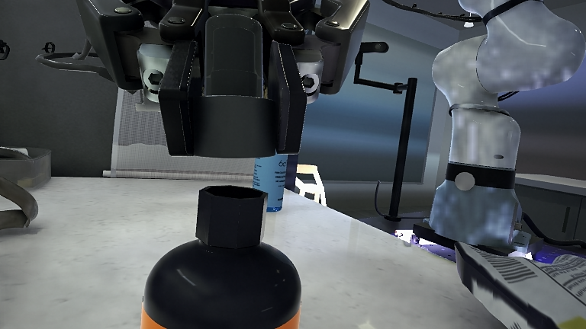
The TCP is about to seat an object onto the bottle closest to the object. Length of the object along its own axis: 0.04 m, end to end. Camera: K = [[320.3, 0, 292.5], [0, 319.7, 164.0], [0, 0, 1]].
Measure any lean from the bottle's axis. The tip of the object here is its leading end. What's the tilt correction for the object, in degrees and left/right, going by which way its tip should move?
5° left
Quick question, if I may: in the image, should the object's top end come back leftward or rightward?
It should come back 5° rightward.
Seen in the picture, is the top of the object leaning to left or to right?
left
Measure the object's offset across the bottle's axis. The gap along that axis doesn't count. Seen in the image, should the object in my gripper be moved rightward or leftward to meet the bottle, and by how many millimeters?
Rightward, 1.1 mm
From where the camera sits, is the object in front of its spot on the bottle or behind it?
behind
